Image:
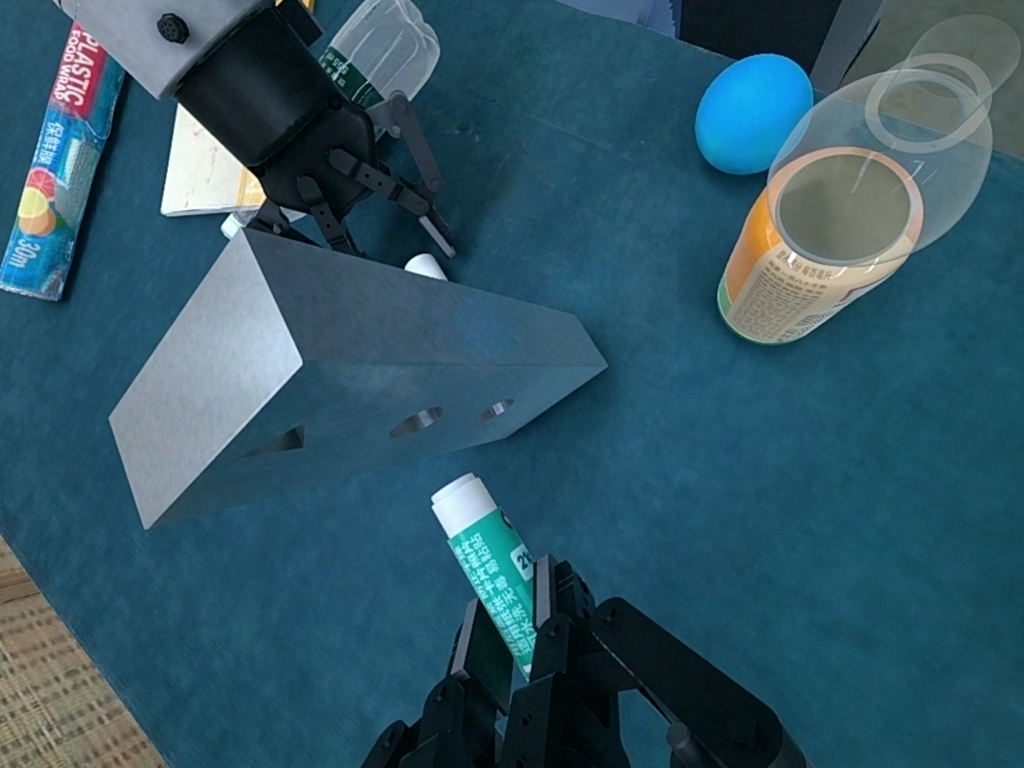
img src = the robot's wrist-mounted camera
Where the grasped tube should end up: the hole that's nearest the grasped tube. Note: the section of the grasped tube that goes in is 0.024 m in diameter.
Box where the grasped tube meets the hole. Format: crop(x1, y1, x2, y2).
crop(240, 350, 630, 740)
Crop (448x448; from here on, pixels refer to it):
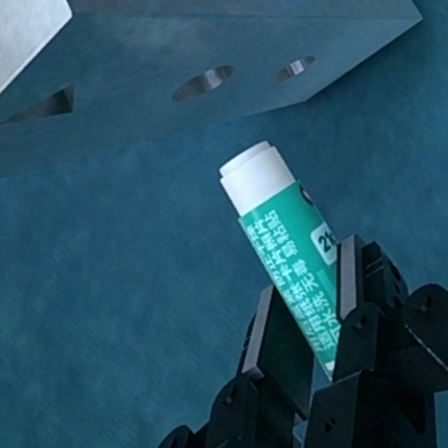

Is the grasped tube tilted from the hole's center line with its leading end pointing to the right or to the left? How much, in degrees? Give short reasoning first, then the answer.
Leading end at x=243, y=155
50 mm back along its center line: x=321, y=288
If it were straight, that would be at x=314, y=293
The difference has a component of 9.0 px to the right
At about 3.17 px/mm, that's 9.0 / 3.17 = 2.8 mm
Its rear end leans asin(2.8 / 50) = 3° that way, so its leading end points to the left
So: 3° left

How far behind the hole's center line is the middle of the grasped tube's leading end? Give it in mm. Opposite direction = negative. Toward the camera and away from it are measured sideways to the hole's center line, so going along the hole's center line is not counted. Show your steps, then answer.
Leading end at x=243, y=155, hole at x=203, y=83
Gap along the axis ≈ 30.0 mm
Pushed straight in, it lands at x=205, y=81
Its miss has a component of 1.6 px toward the viewer
Scale that way ≈ 0.76 px/mm
Offset = 1.6 / 0.76 = 2.1 mm
So: -2.1
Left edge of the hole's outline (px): x=172, y=99
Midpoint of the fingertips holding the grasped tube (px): x=326, y=295
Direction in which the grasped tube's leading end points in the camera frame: [-0.54, -0.82, 0.21]
